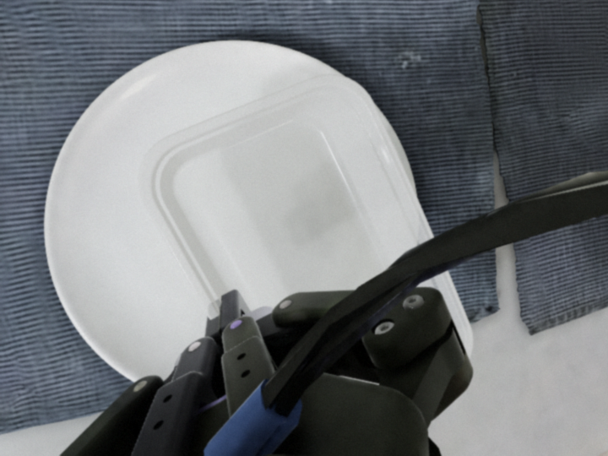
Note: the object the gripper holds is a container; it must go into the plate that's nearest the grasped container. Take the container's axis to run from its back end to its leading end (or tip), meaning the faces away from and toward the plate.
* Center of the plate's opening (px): (252, 228)
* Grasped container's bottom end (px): (300, 253)
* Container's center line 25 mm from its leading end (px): (312, 263)
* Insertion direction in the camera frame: [-0.28, -0.07, 0.96]
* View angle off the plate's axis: 8.7°
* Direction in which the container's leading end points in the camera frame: [-0.30, -0.09, 0.95]
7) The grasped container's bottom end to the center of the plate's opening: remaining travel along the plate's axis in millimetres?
Hard to tell when looking along the axis: roughly 1 to 24 mm. A look from the side would help.
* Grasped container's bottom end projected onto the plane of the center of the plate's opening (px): (296, 251)
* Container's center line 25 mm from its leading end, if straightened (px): (311, 262)
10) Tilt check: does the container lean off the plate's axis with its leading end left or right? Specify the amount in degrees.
Left, 1.3°
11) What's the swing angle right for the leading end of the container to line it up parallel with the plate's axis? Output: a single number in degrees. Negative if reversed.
+1.3
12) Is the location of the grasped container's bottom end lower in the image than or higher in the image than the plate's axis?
Lower
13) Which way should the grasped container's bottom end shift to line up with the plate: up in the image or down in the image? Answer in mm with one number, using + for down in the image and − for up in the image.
-14
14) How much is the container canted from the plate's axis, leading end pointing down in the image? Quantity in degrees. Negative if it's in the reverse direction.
-1.2
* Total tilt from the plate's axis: 1.7°
